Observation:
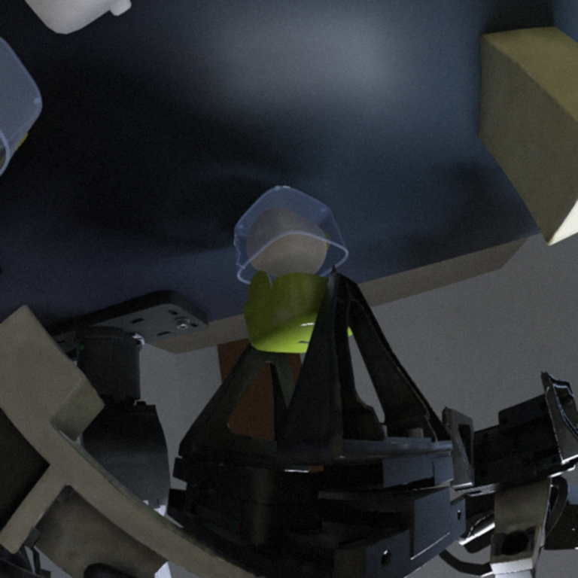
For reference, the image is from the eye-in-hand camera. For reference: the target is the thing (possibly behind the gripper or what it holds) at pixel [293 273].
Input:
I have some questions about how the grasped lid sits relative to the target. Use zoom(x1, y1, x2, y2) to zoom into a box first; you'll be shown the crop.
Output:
zoom(230, 230, 370, 370)
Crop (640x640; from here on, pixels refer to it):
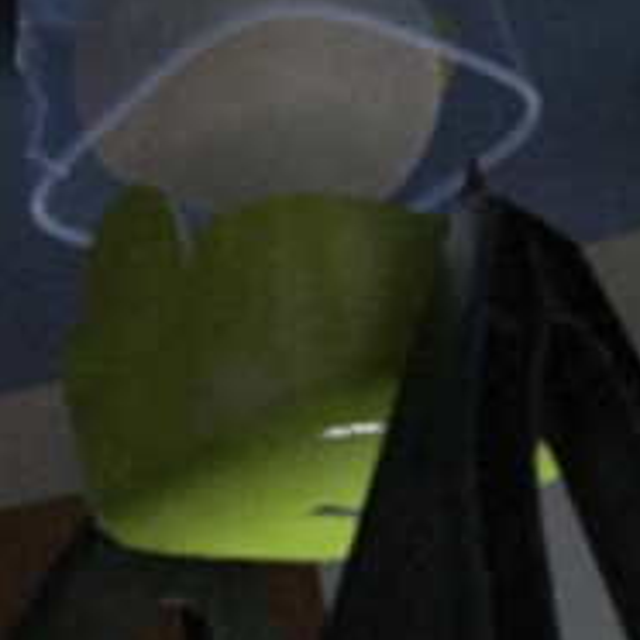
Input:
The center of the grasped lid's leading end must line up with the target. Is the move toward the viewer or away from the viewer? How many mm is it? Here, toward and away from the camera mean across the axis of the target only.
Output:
3.8 mm toward
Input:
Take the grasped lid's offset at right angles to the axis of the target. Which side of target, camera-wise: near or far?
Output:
Far.
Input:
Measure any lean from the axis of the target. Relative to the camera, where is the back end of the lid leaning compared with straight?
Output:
Toward the camera
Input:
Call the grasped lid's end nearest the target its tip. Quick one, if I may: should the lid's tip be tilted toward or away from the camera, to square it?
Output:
Toward
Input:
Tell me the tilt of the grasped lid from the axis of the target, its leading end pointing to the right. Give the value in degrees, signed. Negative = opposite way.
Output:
2
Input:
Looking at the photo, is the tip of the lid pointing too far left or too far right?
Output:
It's pointing too far right.
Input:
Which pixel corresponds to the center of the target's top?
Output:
[289, 197]
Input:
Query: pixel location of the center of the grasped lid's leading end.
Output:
[297, 236]
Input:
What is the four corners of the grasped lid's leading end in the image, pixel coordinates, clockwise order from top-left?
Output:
[94, 213], [143, 169], [468, 256], [416, 289]
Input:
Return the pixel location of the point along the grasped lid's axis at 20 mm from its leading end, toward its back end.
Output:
[331, 411]
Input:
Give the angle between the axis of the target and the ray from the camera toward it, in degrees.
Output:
62
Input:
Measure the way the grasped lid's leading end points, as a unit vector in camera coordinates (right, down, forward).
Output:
[-0.16, -0.88, 0.44]
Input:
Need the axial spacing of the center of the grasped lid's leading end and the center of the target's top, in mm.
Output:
2.8
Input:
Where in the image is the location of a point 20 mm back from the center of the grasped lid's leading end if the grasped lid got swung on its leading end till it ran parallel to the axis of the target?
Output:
[337, 411]
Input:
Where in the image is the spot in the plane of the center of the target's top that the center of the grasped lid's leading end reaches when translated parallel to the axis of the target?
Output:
[292, 214]
